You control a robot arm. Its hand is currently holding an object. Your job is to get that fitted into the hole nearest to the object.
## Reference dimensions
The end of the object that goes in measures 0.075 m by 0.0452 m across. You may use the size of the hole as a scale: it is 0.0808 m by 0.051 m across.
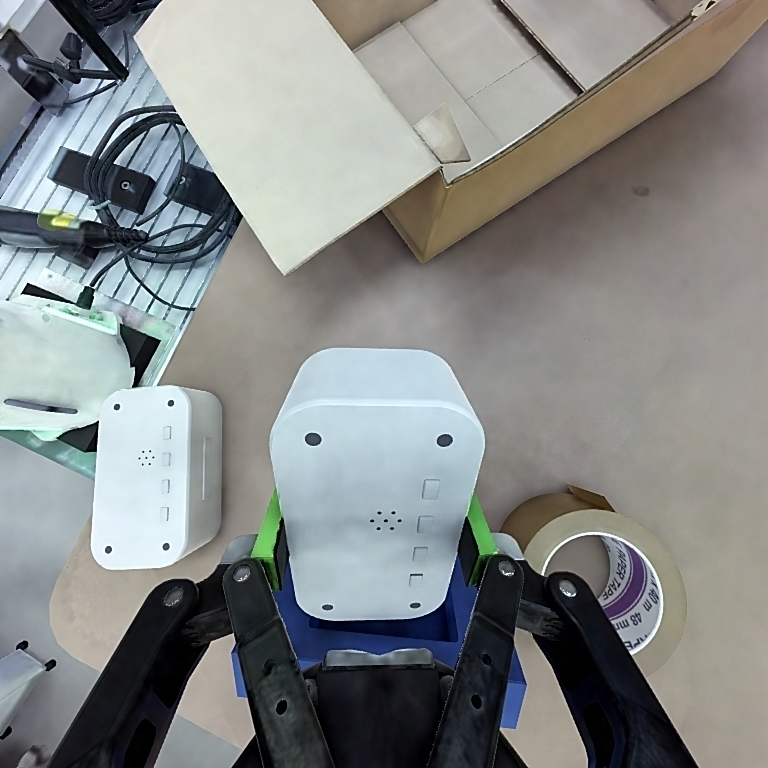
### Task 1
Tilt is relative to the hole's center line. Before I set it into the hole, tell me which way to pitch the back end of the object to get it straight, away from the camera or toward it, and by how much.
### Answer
Away from the camera by 12°
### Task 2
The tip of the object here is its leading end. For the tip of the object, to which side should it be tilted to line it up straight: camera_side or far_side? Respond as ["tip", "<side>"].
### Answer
["tip", "camera_side"]
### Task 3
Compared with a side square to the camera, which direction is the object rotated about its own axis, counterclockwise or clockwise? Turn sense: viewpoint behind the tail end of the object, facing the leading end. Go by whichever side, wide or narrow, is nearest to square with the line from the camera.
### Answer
Counterclockwise
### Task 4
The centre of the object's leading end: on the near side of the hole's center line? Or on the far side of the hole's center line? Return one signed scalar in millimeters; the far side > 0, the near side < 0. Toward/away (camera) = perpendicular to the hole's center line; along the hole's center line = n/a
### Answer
-2.4
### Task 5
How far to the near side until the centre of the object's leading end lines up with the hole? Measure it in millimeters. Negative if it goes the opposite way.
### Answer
-2.4
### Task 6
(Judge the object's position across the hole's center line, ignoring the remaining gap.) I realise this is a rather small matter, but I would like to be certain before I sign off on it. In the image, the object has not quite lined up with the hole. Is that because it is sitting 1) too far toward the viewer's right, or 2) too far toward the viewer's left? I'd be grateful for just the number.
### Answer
2
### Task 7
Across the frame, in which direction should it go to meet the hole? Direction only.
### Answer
right
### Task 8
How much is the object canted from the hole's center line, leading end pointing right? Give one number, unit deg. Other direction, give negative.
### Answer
-1
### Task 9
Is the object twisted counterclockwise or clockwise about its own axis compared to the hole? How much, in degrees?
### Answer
Counterclockwise, 7°
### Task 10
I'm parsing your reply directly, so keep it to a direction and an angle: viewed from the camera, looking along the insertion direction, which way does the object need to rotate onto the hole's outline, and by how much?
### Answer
clockwise 7°
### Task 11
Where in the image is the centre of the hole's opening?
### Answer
(385, 590)
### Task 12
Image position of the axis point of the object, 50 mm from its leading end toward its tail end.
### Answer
(373, 521)
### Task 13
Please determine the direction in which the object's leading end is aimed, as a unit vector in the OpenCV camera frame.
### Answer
[-0.04, 0.88, 0.48]
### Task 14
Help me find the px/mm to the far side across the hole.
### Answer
1.5
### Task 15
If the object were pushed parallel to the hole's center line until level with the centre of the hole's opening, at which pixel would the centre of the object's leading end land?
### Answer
(370, 593)
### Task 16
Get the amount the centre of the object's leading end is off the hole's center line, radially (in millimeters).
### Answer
9.3 mm
